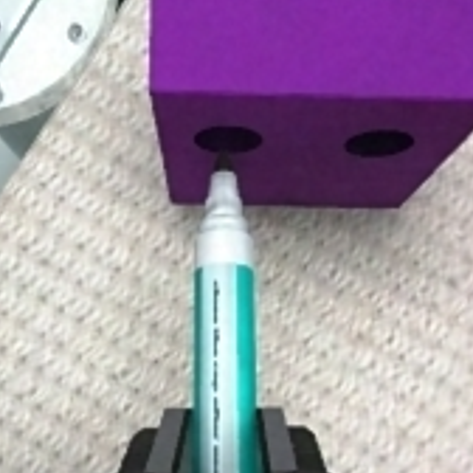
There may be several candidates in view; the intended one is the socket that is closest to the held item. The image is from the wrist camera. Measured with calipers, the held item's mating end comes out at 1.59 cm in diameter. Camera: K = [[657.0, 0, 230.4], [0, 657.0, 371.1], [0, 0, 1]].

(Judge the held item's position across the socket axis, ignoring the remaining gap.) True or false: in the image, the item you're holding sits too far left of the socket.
True
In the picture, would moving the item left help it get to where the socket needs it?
No
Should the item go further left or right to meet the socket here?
right
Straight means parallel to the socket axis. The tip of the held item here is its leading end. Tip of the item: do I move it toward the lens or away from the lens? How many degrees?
Toward the lens, 11°
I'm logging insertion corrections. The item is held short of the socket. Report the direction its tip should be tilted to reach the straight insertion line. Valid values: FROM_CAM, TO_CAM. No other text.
TO_CAM
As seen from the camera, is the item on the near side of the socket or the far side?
far
